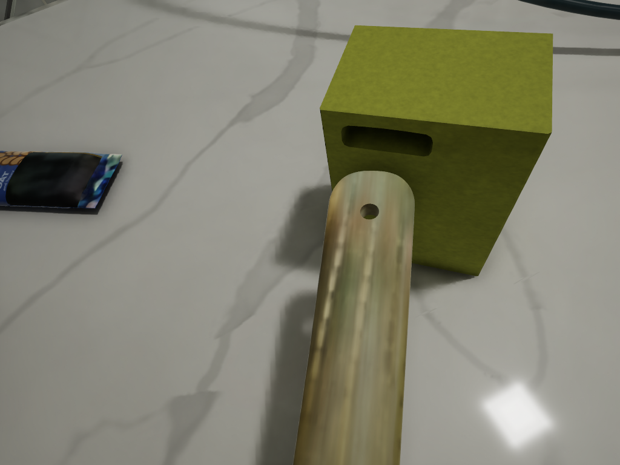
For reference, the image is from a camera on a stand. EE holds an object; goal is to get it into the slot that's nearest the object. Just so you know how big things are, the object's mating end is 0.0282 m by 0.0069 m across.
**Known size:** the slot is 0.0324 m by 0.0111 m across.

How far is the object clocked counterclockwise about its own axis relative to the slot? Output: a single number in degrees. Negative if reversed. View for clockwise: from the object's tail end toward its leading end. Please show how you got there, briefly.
Across its leading end, its midline runs from [350, 173] to [397, 174]
Matched to the slot, that would run from [350, 173] to [397, 175]
So it's rolled about 1° counterclockwise
Final answer: 1

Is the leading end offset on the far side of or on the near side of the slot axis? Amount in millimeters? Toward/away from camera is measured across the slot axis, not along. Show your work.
Leading end at [373, 174], slot at [385, 140]
Gap along the axis ≈ 12.3 mm
Pushed straight in, it lands at [381, 148]
Its miss has a component of 9.1 px to the far side
Scale that way ≈ 1.97 px/mm
Offset = 9.1 / 1.97 = 4.6 mm
Final answer: 4.6 mm to the far side

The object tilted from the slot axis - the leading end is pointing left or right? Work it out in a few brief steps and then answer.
Leading end at [373, 174]
50 mm back along its center line: [360, 310]
If it were straight, that would be at [335, 304]
The difference has a component of 25.3 px right
At about 3.49 px/mm, that's 25.3 / 3.49 = 7.2 mm
Its tail end leans asin(7.2 / 50) = 8° that way, so its leading end points left
Final answer: Left

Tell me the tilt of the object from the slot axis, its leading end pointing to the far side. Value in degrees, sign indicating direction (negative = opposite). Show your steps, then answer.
If it were straight, the object would be seen about 51° from end-on
It's seen about 51° from end-on
Its tail end leans 51 - 51 = 0°
Final answer: 0

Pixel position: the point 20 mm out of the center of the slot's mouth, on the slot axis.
[372, 183]

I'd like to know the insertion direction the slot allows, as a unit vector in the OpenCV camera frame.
[0.30, -0.83, 0.47]

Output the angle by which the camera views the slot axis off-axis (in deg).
46

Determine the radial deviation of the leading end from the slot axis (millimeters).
4.6

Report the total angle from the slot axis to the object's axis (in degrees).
8
